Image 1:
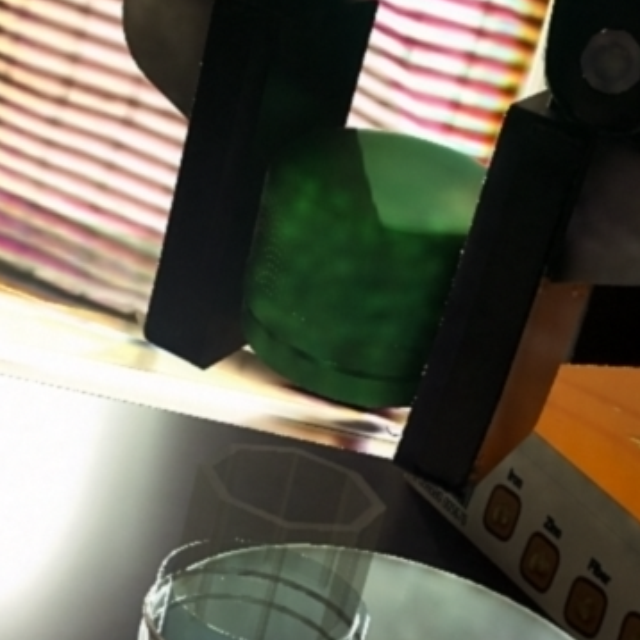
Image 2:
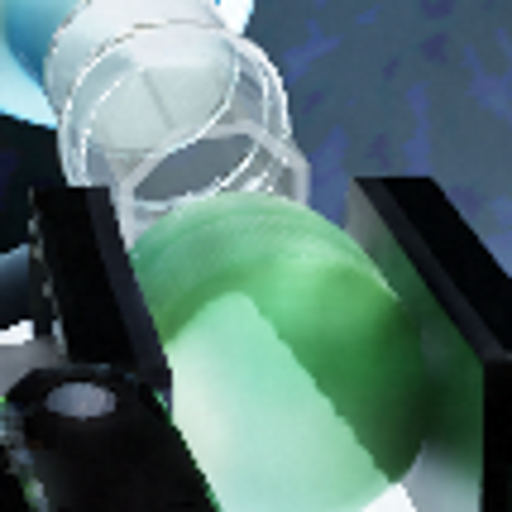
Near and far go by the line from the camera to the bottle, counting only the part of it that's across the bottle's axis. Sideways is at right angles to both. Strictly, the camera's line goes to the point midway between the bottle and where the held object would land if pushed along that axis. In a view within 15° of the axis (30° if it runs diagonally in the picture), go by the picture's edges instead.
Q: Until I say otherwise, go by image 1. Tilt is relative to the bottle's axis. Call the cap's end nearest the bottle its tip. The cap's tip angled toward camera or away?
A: away

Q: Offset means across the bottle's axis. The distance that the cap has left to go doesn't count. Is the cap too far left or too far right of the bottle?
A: right

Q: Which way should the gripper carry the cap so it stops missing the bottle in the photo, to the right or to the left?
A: It should carry it to the left.
